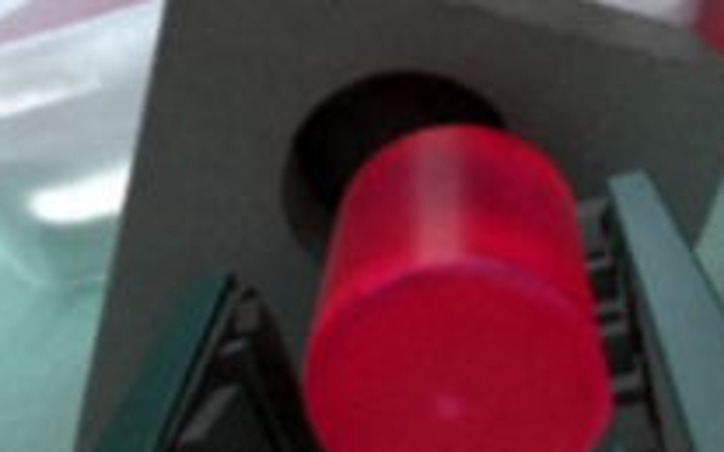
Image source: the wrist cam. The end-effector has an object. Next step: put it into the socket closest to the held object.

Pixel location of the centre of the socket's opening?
[403, 186]
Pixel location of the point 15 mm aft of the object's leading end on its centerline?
[457, 309]
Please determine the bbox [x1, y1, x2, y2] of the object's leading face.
[336, 124, 575, 327]
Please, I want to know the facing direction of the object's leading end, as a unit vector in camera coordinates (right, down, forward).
[-0.07, -0.39, 0.92]
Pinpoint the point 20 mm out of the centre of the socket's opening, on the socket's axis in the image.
[407, 264]
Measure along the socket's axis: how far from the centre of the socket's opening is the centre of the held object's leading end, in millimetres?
8.1 mm
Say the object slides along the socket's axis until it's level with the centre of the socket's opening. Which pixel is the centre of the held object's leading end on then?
[452, 202]
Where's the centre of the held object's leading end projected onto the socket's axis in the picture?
[404, 214]
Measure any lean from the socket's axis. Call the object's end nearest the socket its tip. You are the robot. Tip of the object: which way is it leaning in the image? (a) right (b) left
a
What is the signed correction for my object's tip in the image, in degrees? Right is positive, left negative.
-5°
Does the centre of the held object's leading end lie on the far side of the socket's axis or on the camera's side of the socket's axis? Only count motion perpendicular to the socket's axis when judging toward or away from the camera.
far side
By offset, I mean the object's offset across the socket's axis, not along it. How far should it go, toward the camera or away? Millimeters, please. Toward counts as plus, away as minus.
+3.1 mm
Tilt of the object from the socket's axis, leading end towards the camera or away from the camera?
towards
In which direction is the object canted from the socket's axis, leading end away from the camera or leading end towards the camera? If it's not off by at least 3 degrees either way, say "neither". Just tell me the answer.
towards
